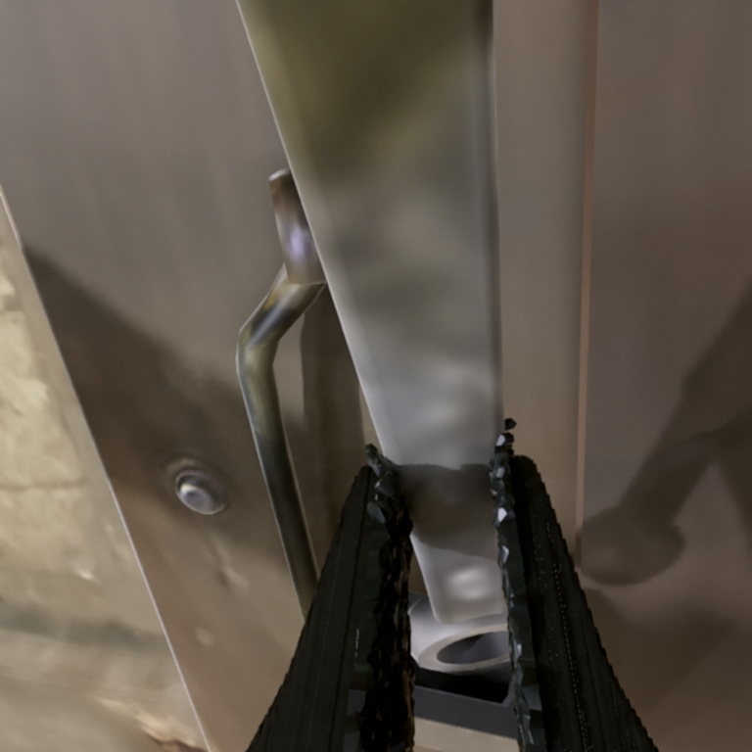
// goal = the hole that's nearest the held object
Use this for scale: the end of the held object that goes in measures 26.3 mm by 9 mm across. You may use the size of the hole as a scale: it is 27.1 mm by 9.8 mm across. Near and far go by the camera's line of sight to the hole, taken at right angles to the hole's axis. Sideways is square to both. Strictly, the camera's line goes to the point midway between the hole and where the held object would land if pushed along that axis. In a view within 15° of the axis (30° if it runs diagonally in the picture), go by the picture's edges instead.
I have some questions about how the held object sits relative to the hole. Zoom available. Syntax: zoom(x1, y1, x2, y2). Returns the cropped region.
zoom(260, 362, 650, 752)
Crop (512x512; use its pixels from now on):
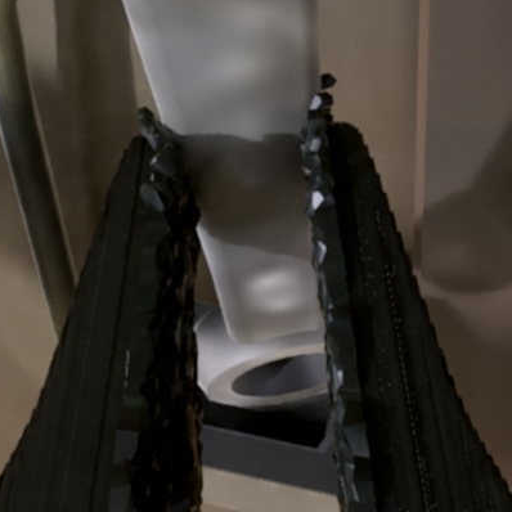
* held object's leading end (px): x=287, y=372
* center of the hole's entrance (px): x=248, y=403
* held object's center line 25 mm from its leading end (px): x=277, y=317
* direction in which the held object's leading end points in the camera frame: [0.15, 0.55, 0.82]
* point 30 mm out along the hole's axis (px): x=219, y=351
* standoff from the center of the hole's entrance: 18.7 mm
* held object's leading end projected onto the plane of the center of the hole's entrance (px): x=300, y=403

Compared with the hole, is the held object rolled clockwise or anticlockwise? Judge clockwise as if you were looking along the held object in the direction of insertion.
anticlockwise

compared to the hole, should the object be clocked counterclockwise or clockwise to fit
clockwise

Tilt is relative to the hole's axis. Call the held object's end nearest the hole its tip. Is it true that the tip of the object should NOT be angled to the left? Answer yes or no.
yes

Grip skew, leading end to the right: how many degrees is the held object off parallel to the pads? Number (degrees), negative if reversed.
0

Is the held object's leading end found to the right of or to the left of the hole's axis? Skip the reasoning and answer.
right

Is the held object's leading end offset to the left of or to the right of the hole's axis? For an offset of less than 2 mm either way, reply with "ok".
right

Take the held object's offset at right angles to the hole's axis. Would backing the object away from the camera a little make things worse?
No

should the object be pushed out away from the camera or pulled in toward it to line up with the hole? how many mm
pushed out away from the camera, 3.8 mm

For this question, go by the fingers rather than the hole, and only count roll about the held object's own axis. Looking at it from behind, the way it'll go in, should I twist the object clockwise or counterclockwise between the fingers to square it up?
clockwise
